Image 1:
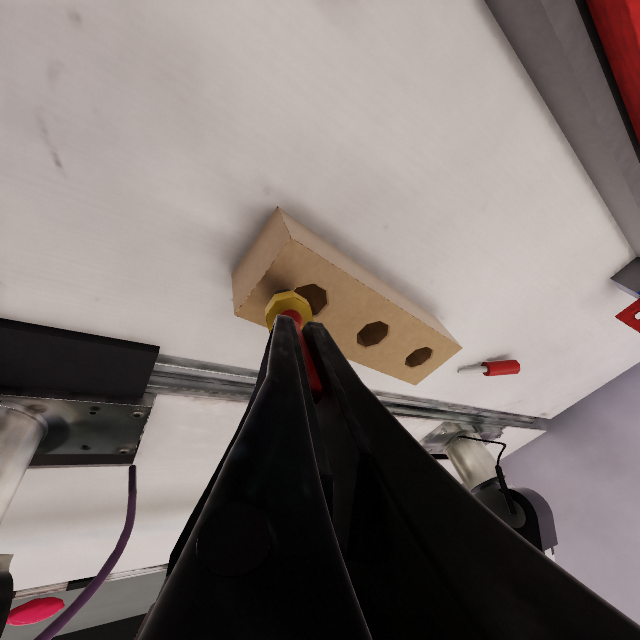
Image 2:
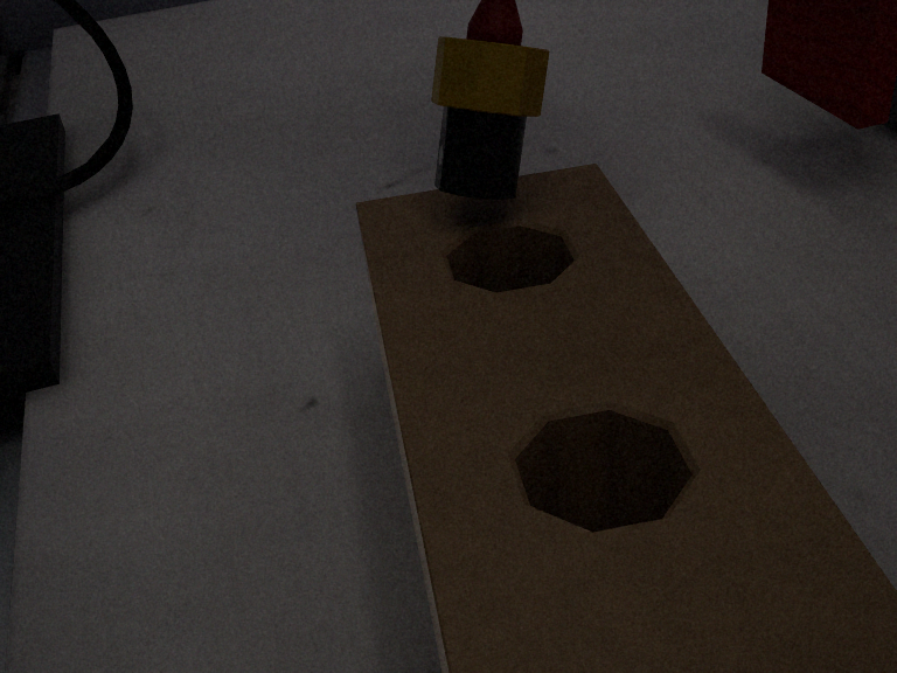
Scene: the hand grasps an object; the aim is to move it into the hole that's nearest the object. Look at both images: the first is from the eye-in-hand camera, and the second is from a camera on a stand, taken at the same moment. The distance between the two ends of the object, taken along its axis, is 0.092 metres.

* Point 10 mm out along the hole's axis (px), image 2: (506, 209)
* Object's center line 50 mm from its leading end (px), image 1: (294, 336)
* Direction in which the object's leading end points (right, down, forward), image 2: [-0.12, 0.95, 0.28]
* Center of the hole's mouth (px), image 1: (307, 302)
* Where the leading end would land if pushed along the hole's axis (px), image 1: (283, 296)
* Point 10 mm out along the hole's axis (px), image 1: (311, 313)
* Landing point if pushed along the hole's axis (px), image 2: (476, 220)
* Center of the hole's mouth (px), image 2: (509, 253)
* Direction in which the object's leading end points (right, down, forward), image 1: [-0.19, -0.32, 0.93]
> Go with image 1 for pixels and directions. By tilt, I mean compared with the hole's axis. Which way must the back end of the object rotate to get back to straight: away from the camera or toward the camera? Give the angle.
Away from the camera, 23°
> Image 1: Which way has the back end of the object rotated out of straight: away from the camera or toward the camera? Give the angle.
Toward the camera, 23°
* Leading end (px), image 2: (474, 192)
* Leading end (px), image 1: (285, 303)
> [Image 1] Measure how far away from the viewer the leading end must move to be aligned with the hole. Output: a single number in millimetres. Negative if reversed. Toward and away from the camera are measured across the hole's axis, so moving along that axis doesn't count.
10.2
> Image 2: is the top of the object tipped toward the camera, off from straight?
no
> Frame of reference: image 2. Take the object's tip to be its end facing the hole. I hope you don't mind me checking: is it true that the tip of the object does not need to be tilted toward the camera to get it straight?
Yes
